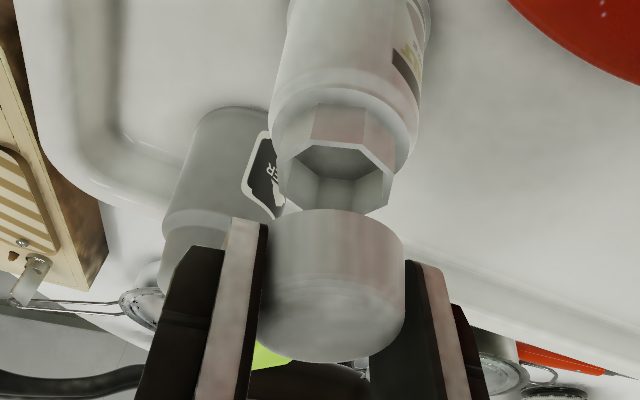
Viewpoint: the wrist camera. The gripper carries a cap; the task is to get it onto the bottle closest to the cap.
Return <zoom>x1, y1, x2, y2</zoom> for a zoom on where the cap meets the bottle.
<zoom>130, 70, 430, 370</zoom>
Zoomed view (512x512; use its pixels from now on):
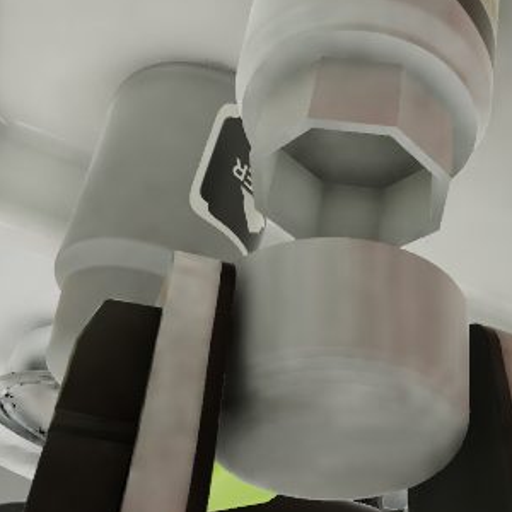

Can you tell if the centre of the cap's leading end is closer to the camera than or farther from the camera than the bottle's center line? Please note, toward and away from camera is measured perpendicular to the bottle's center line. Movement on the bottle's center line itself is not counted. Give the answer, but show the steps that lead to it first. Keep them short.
Leading end at [332, 327], bottle at [347, 194]
Gap along the axis ≈ 15.8 mm
Pushed straight on, it lands at [347, 225]
Its miss has a component of 30.5 px farther from the camera
Scale that way ≈ 4.94 px/mm
Offset = 30.5 / 4.94 = 6.2 mm
=> farther

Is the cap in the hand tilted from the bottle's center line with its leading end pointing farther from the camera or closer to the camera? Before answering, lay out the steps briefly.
Leading end at [332, 327]
10 mm back along its center line: [331, 404]
If it were straight, that would be at [320, 406]
The difference has a component of 3.2 px closer to the camera
At about 3.83 px/mm, that's 3.2 / 3.83 = 0.8 mm
Its back end leans asin(0.8 / 10) = 5° that way, so its leading end points farther from the camera
=> farther

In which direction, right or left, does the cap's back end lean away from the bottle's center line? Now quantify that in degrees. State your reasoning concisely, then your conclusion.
Leading end at [332, 327]
10 mm back along its center line: [331, 404]
If it were straight, that would be at [320, 406]
The difference has a component of 10.7 px right
At about 9.13 px/mm, that's 10.7 / 9.13 = 1.2 mm
Its back end leans asin(1.2 / 10) = 7° that way, so its leading end points left
=> right, 7°

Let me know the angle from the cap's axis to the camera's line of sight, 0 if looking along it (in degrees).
55°
